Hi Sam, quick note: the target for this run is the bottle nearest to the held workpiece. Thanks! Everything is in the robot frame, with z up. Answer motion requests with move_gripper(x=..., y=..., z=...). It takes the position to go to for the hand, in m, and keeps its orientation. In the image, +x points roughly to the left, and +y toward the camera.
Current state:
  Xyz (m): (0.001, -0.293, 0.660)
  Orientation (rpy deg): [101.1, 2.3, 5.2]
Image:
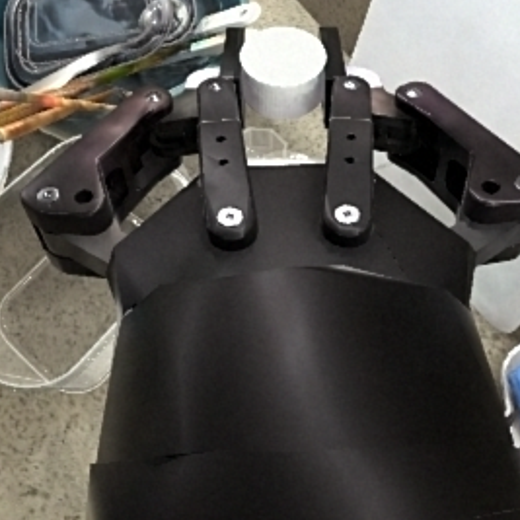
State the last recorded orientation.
[101.1, 2.3, 5.2]
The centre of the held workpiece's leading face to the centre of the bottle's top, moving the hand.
move_gripper(x=0.010, y=-0.290, z=0.625)
